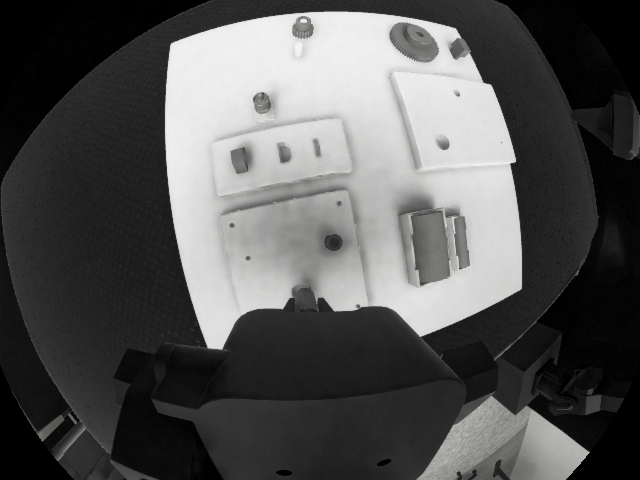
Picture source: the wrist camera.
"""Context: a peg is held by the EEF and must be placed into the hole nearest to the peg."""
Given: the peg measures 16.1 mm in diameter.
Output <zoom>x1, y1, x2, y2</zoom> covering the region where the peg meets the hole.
<zoom>260, 240, 360, 340</zoom>
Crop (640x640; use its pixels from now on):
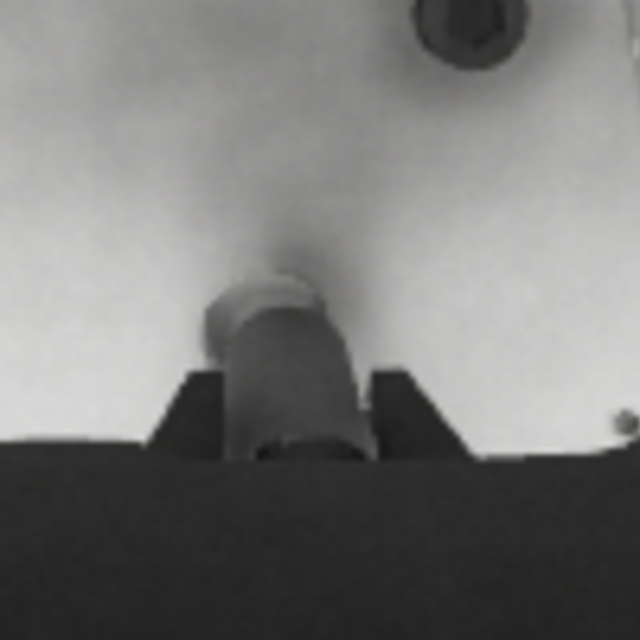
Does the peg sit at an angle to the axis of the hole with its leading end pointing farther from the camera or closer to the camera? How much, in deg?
0°
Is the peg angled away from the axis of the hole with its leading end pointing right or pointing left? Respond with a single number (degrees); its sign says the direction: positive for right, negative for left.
0
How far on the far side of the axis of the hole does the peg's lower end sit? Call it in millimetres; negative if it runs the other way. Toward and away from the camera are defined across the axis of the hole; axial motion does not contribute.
3.0
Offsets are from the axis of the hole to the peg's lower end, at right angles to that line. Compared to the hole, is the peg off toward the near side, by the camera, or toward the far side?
Toward the far side, 3.0 mm.
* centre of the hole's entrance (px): (267,337)
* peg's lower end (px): (286,364)
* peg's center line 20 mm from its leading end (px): (294,415)
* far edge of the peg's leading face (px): (294,422)
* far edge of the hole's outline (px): (275,399)
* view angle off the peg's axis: 17°
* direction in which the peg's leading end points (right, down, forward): [-0.10, -0.06, 0.99]
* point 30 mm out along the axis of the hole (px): (275,410)
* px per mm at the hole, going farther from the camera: 7.3
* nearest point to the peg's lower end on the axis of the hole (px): (268,344)
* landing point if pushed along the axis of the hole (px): (285,357)
